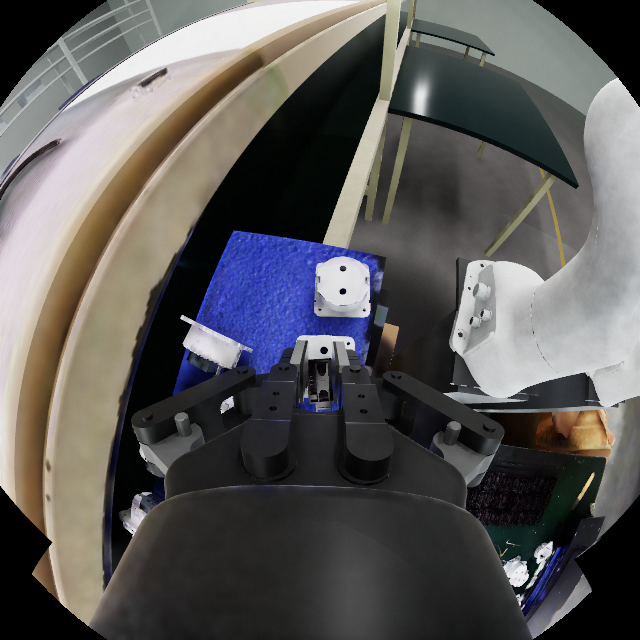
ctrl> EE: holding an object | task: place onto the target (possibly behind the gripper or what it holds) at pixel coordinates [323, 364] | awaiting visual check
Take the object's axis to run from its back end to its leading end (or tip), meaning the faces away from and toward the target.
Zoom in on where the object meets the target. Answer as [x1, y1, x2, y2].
[250, 330, 410, 490]
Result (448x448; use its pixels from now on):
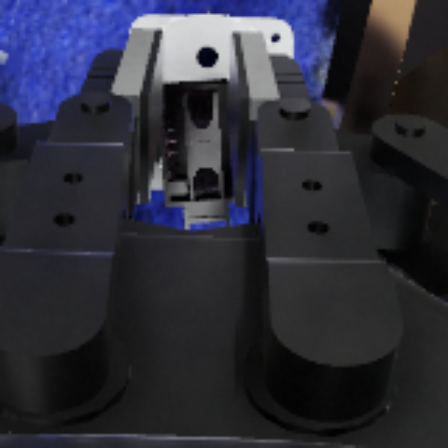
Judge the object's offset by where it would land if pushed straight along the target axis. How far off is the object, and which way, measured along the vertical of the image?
12.6 mm toward the bottom
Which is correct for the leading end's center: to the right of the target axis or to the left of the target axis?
left
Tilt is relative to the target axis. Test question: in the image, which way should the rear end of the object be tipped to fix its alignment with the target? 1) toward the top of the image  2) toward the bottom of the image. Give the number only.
1
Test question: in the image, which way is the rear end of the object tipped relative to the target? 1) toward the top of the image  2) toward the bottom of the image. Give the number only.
2
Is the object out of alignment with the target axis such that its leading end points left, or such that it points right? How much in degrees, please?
2° left
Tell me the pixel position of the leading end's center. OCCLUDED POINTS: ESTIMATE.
(200, 144)
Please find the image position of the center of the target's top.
(205, 95)
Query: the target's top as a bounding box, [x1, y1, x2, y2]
[123, 13, 288, 179]
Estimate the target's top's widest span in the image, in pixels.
170
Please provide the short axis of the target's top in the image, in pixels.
165
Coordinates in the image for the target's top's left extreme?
(121, 95)
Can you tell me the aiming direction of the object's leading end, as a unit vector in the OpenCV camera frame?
[0.01, -0.03, 1.00]
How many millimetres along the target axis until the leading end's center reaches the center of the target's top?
Can't tell exactly from nearly end-on: probably 0 to 19 mm. A side view would help.
